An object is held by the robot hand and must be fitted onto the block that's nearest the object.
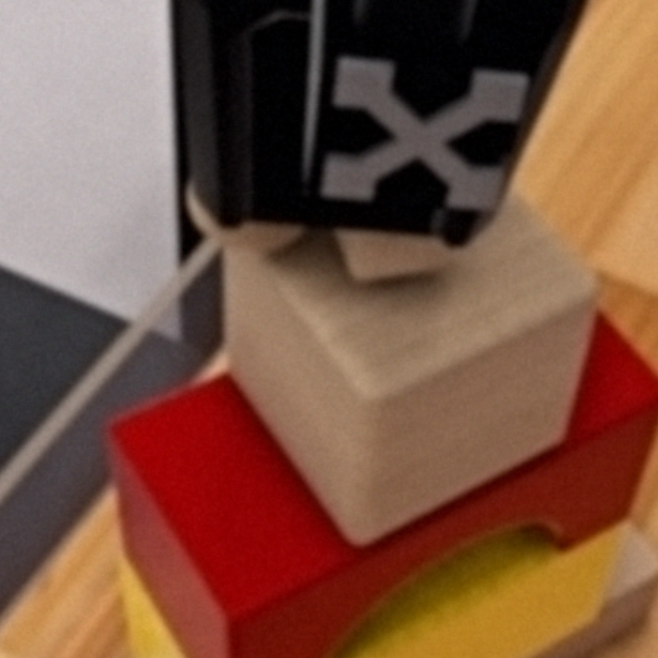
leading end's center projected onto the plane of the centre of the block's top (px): [319, 196]
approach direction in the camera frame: [-0.07, 0.66, 0.75]
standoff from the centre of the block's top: 3.2 mm
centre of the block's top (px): [411, 239]
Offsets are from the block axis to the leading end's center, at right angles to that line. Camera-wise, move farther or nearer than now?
Nearer
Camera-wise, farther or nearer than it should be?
Farther
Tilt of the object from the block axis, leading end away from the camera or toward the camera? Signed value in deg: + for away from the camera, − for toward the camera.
0.8
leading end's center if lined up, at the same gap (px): [414, 218]
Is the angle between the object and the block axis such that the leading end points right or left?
left
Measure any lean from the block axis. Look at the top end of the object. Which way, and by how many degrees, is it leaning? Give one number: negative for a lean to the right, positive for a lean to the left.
-6.5°
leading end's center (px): [320, 174]
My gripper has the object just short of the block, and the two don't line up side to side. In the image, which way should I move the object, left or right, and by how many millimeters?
Right, 9.8 mm
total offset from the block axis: 11.1 mm
